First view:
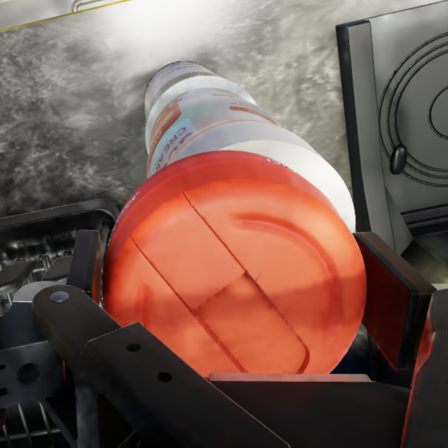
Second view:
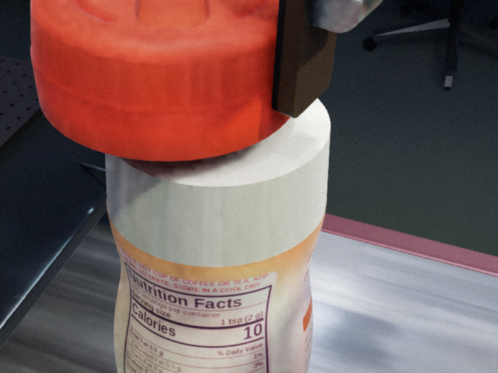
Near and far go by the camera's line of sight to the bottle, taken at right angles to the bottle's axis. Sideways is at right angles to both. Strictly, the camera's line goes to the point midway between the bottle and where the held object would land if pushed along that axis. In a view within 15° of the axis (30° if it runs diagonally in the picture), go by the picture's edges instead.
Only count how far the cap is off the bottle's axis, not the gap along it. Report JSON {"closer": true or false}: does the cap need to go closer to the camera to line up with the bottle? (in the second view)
{"closer": true}
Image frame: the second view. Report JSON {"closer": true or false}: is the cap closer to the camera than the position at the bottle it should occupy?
{"closer": false}
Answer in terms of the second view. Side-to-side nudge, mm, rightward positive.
13.9 mm
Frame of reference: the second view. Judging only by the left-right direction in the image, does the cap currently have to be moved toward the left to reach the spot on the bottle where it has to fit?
No
